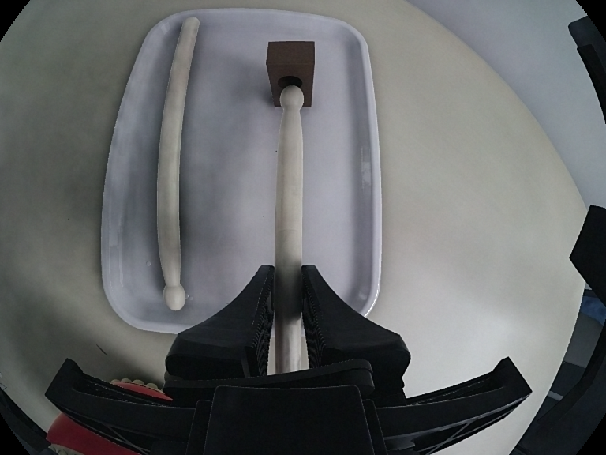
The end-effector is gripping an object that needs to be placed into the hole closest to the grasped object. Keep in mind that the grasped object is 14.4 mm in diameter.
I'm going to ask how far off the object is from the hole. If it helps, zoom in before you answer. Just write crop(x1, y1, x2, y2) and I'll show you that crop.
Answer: crop(230, 50, 350, 170)
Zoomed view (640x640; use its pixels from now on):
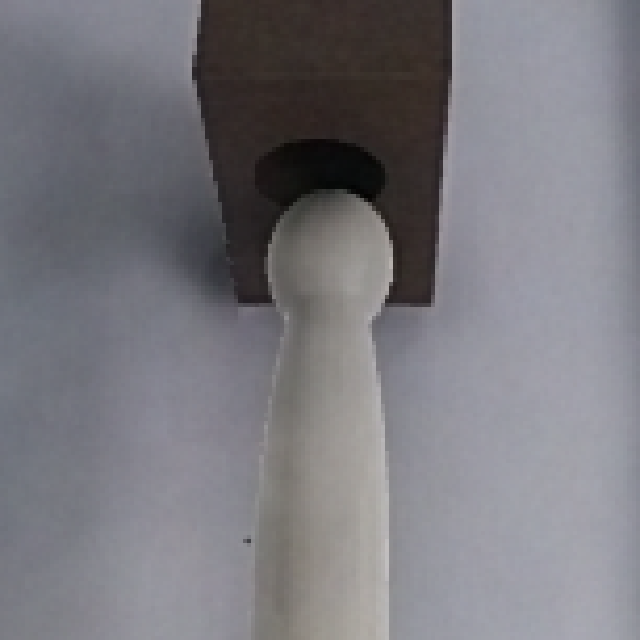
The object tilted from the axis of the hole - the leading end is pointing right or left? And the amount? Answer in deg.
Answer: 0.2° left
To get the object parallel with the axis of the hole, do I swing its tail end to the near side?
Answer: No
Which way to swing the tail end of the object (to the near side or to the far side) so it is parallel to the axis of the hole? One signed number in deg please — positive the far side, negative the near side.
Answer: 3.5
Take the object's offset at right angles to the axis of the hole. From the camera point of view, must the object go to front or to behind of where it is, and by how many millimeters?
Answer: To front, 3.2 mm
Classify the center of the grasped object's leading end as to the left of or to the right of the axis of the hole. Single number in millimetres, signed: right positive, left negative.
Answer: 1.6
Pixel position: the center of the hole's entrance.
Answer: [319, 177]
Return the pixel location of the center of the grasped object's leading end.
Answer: [332, 198]
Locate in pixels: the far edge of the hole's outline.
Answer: [318, 213]
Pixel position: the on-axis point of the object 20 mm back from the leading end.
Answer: [327, 336]
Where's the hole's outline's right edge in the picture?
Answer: [386, 180]
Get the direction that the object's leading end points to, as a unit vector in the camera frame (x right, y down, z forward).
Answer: [0.01, -1.00, 0.10]
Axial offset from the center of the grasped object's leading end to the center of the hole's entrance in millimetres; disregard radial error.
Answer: 0.8 mm
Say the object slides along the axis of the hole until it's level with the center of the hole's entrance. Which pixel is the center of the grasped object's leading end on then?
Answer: [332, 193]
